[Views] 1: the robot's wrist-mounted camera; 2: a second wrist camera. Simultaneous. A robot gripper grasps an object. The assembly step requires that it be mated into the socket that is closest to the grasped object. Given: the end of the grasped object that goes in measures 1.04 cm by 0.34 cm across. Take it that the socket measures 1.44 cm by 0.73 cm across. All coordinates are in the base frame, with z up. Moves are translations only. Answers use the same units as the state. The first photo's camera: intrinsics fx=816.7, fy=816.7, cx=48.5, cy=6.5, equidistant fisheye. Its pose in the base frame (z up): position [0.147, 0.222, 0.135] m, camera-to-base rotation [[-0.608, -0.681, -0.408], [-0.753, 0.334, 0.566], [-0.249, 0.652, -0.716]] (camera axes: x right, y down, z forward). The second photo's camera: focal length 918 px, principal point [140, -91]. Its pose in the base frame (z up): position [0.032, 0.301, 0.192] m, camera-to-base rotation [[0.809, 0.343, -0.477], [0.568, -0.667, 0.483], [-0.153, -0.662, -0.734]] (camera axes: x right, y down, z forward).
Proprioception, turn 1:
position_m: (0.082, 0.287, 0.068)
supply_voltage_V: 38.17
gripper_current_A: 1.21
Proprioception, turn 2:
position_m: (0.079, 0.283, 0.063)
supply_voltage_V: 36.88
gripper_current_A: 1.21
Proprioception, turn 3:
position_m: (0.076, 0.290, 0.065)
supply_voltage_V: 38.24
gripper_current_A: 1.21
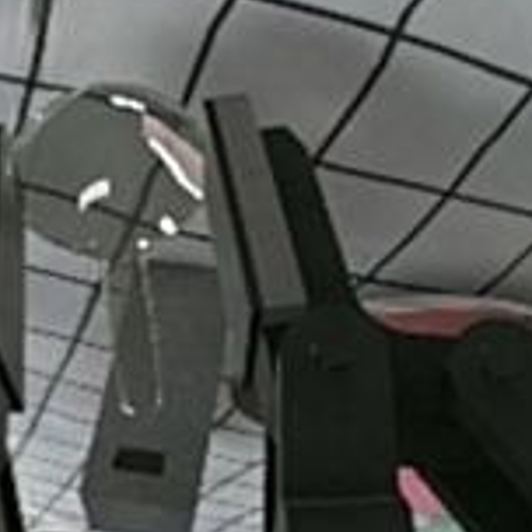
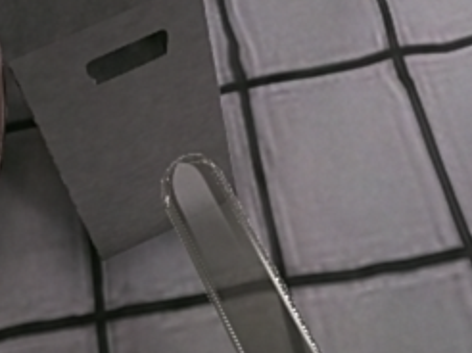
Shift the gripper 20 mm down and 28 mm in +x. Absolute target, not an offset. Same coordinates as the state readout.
(0.104, 0.290, 0.045)
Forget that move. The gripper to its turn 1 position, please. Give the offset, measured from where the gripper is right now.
(0.006, -0.003, 0.003)
